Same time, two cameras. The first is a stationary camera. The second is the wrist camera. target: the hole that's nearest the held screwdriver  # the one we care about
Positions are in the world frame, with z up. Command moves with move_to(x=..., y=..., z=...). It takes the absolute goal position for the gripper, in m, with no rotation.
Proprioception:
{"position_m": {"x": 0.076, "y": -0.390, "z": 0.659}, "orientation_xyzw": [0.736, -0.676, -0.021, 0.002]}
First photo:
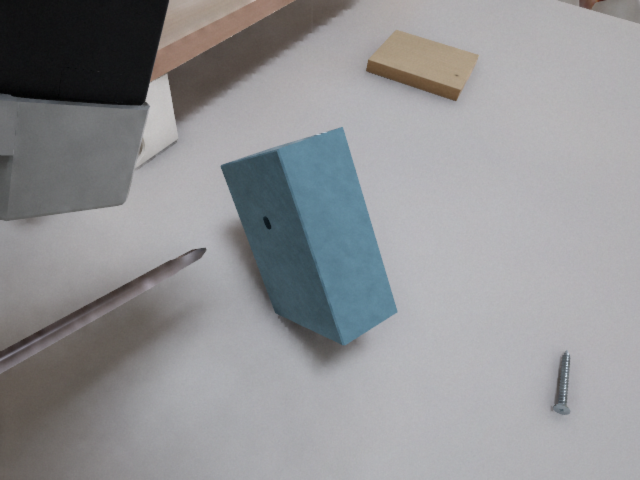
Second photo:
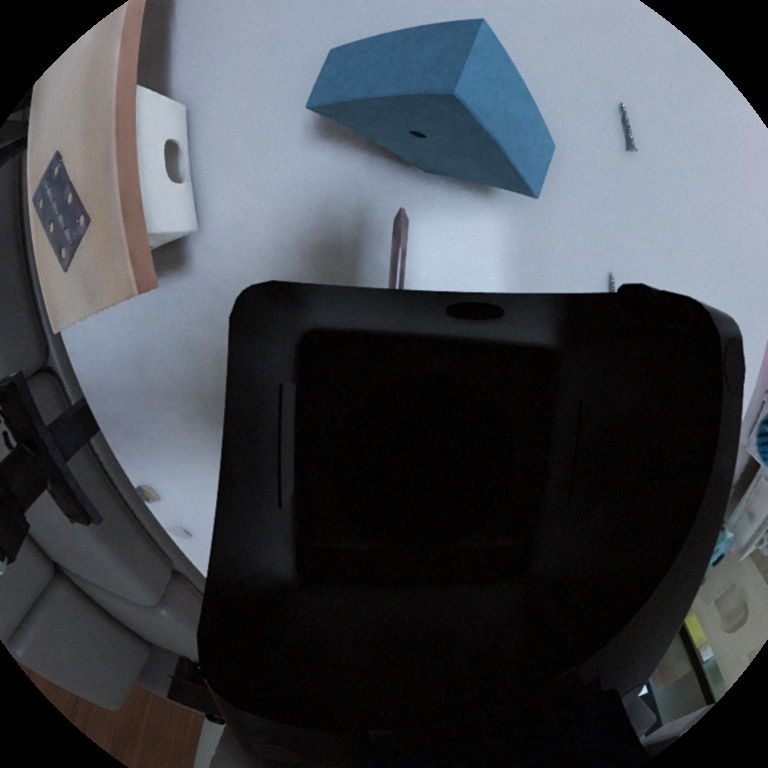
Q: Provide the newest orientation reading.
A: [0.736, -0.676, -0.021, 0.002]
